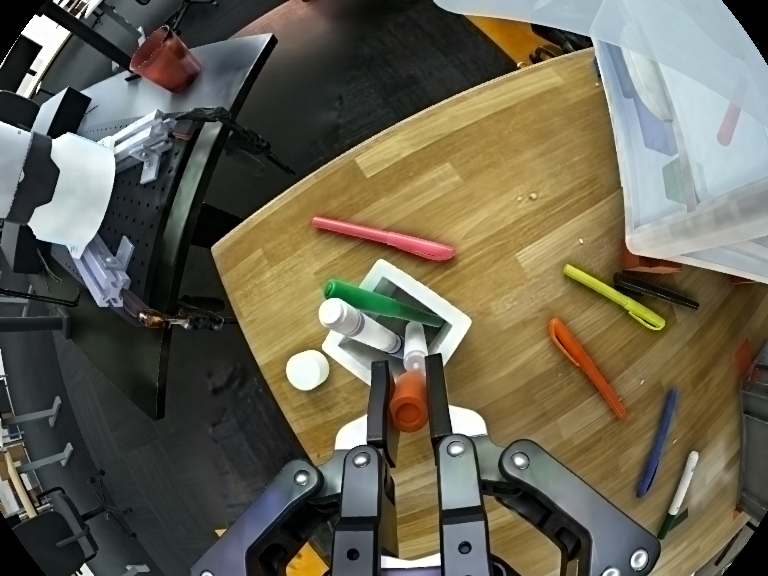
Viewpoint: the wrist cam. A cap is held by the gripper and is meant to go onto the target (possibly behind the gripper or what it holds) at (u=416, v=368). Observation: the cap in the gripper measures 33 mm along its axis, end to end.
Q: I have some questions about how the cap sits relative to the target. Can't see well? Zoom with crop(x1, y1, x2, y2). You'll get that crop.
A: crop(370, 340, 470, 440)
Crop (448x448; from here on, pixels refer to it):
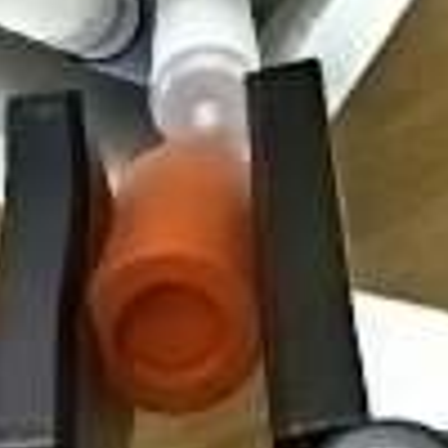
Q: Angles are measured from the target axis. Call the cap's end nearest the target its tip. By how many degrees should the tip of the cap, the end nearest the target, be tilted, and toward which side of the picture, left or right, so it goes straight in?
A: 2° to the right
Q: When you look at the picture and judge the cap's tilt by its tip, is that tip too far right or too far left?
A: The tip is too far left.
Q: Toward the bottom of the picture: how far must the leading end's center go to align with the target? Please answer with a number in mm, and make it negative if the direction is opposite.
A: -4.4
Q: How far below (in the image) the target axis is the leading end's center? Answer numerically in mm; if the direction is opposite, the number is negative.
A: +4.4
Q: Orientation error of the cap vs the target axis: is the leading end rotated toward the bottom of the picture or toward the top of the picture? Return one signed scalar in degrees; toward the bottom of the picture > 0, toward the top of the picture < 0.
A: -1
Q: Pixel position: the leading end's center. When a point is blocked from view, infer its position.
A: (190, 213)
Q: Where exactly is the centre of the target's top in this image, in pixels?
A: (207, 127)
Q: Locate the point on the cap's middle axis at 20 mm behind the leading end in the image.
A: (180, 279)
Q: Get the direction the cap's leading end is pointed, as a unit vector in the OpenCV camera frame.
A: [0.13, 0.03, 0.99]
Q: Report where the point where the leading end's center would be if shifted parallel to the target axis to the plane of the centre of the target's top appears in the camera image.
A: (204, 164)
